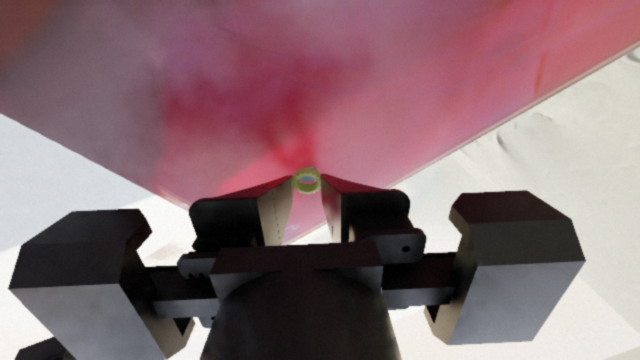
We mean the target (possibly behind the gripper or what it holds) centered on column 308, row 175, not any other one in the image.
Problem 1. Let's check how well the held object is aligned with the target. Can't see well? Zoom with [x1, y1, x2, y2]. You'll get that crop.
[260, 150, 360, 250]
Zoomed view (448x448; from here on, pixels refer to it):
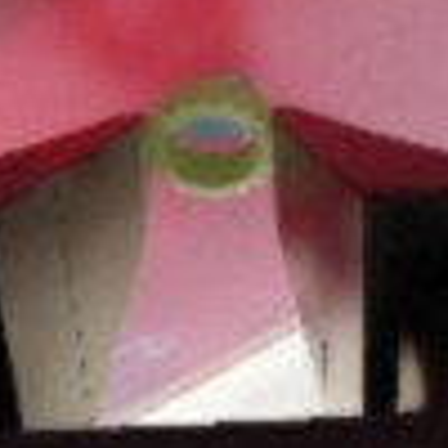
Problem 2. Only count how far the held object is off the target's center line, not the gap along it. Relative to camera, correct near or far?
Far
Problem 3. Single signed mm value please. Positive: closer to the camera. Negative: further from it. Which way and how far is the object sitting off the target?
2.0
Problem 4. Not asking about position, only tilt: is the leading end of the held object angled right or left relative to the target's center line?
right
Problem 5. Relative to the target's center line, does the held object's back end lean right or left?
left
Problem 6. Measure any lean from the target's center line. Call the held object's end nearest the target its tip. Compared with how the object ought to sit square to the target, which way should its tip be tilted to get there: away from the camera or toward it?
Toward it
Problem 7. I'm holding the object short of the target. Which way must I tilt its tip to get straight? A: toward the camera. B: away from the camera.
A
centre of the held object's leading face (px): [212, 124]
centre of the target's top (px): [217, 113]
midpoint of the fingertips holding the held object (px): [216, 131]
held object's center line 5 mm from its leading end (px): [212, 145]
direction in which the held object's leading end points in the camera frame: [-0.02, -0.67, 0.75]
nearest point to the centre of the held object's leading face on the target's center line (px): [223, 130]
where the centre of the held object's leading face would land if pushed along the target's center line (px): [207, 108]
